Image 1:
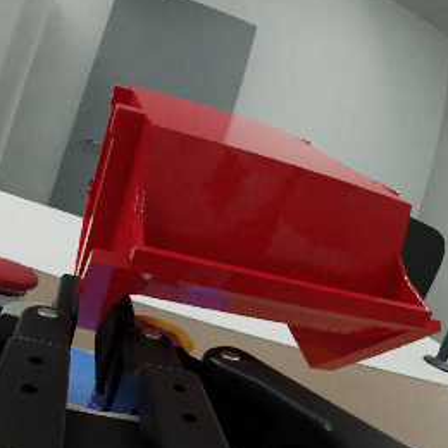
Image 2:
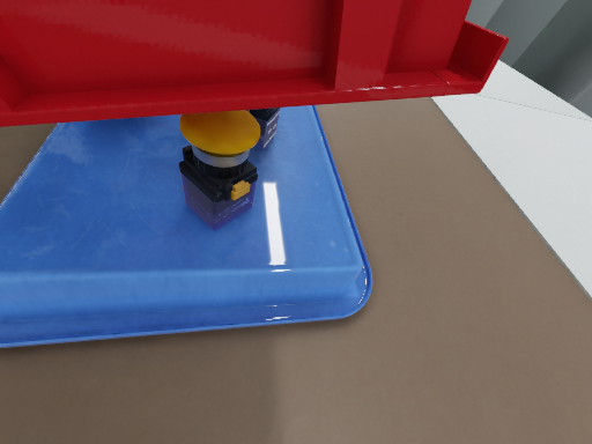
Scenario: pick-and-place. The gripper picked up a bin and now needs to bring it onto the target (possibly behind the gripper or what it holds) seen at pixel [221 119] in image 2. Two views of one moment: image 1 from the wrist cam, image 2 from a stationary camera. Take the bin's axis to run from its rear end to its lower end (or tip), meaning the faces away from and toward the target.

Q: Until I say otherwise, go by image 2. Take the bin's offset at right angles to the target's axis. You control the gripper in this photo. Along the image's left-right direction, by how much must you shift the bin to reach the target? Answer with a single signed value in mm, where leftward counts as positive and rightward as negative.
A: +2.9 mm
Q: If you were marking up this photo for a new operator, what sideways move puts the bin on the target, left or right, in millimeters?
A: Left, 2.9 mm
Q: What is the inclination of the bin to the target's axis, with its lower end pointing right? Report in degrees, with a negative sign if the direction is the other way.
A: 13
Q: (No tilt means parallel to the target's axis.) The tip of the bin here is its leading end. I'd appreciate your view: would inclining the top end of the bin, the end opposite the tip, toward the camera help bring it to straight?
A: Yes
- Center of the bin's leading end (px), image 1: (186, 267)
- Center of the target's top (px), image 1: (161, 328)
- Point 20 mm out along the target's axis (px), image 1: (175, 292)
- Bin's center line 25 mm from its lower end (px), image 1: (202, 222)
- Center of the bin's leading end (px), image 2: (229, 46)
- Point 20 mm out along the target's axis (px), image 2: (221, 78)
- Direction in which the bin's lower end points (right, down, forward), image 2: [0.00, 0.64, 0.77]
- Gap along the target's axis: 33.7 mm
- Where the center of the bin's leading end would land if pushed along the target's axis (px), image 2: (227, 122)
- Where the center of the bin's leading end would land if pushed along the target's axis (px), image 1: (163, 326)
